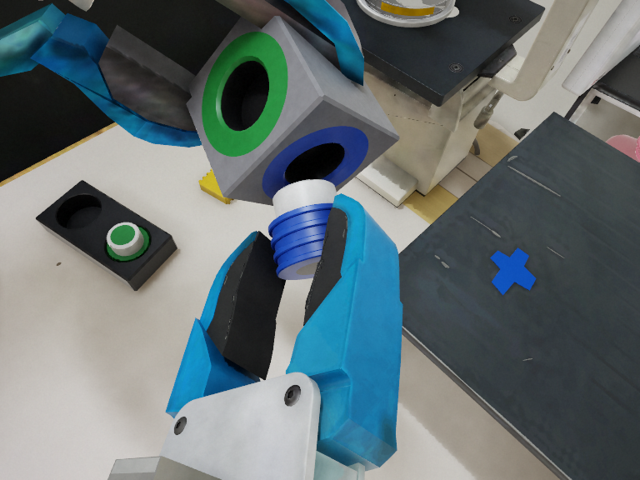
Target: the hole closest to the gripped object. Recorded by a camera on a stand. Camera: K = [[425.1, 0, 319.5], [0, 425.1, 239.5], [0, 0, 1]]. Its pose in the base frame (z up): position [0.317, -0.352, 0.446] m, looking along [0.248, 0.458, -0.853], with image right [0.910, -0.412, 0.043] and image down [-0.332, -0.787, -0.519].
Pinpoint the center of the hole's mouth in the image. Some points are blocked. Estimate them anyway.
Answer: [316, 167]
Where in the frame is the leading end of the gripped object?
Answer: [303, 193]
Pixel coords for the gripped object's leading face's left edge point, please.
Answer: [273, 201]
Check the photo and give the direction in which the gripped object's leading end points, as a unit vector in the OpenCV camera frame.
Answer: [-0.22, -0.93, 0.29]
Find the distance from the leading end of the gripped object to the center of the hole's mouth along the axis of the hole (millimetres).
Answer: 9 mm
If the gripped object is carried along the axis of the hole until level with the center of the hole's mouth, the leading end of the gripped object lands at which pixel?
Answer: [297, 179]
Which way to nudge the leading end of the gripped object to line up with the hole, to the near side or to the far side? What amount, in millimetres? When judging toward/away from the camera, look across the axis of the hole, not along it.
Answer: Near side, 2 mm
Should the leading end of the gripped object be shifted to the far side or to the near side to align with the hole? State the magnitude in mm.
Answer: Near side, 2 mm
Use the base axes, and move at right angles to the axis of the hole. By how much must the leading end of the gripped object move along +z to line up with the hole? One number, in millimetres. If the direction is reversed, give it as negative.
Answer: 5
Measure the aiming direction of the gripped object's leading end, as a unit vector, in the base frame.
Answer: [0.18, 0.96, 0.23]
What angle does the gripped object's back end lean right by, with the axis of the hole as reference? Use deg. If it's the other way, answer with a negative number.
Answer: -12
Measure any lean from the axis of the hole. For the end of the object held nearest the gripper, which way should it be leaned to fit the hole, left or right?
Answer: right
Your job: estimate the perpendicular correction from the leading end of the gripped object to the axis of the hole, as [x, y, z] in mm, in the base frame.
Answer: [10.3, -0.6, 5.5]
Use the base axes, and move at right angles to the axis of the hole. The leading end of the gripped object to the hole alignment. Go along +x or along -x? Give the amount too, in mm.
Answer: +x, 10 mm
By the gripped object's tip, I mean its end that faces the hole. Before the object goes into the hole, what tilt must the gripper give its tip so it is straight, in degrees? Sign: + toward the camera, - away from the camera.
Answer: -4°
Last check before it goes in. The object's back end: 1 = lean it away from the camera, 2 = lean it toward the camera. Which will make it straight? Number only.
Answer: 2
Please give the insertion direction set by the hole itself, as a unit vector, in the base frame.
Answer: [0.00, 0.99, 0.11]
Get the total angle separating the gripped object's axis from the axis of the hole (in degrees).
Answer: 13°
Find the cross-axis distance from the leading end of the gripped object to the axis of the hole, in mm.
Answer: 12 mm
